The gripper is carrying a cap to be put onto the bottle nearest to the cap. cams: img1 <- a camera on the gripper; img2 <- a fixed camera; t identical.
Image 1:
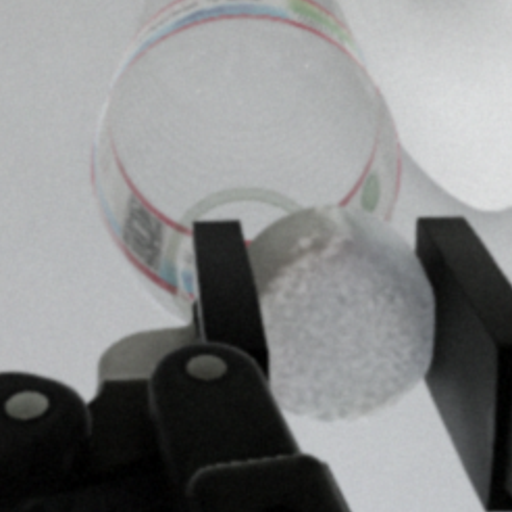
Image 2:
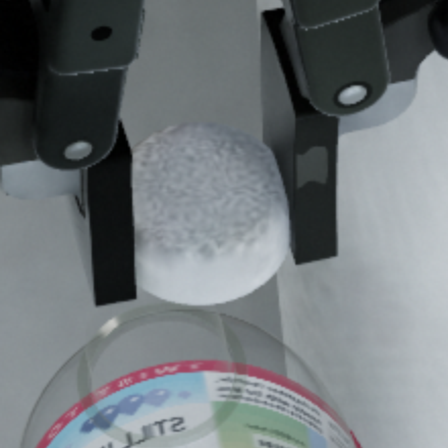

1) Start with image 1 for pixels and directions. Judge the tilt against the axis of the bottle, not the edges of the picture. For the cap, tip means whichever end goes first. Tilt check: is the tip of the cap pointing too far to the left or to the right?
left
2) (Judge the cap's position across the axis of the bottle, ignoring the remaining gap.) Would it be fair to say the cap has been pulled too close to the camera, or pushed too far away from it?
pulled
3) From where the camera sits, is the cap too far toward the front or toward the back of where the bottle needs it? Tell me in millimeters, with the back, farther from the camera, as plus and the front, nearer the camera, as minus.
-6.2 mm
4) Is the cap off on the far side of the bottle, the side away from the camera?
No
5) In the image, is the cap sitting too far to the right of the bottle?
Yes
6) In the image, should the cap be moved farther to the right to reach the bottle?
No
